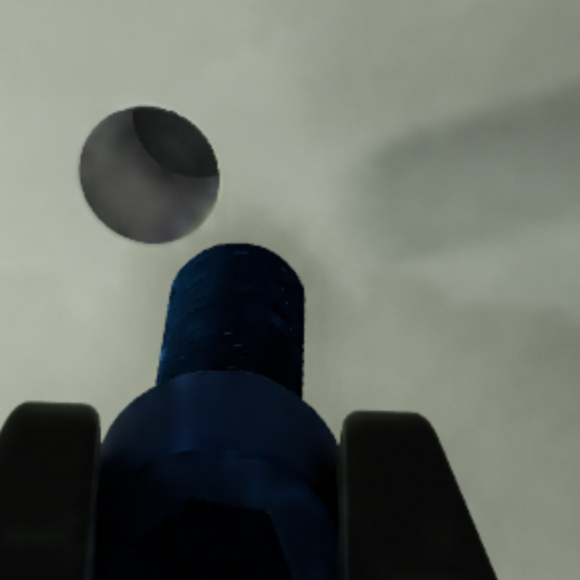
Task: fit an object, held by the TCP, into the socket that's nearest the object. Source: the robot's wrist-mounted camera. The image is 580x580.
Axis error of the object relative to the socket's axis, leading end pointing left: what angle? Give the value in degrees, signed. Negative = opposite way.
9
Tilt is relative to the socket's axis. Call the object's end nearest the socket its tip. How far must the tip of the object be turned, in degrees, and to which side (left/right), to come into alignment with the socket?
9 degrees, right
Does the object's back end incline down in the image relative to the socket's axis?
Yes
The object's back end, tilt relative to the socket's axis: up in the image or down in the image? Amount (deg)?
Down, 5°
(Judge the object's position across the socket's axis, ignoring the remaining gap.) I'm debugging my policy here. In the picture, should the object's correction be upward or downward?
Upward
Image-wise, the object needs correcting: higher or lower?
Higher
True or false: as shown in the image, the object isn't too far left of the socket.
True
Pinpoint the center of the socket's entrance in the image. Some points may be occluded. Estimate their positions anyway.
[149, 175]
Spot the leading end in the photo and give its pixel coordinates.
[237, 300]
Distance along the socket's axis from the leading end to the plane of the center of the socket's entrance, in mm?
9.6 mm
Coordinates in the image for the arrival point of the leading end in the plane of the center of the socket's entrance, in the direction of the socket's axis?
[266, 247]
